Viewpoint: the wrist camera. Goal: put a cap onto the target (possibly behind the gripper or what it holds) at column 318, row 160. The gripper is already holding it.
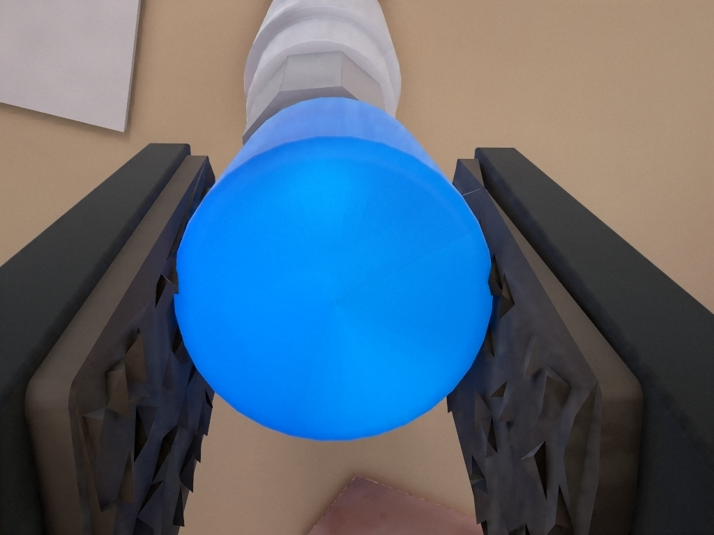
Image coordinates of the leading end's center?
(332,199)

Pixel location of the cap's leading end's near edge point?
(336,96)

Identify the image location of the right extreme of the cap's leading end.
(433,203)

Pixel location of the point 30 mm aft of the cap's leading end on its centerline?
(334,273)

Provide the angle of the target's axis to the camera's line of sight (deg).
20°

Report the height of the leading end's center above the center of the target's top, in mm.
4 mm

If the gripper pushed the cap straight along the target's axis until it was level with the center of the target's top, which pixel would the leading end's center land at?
(332,186)

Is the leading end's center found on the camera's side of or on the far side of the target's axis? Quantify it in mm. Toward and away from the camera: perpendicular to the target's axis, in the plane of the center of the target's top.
Far side, 3 mm

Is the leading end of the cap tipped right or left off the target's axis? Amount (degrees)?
0°

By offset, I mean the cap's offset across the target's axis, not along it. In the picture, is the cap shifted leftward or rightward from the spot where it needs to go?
It's shifted rightward.

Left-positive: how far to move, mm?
2 mm

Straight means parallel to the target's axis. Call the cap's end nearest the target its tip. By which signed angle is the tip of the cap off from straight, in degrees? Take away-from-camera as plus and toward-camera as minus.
+11°
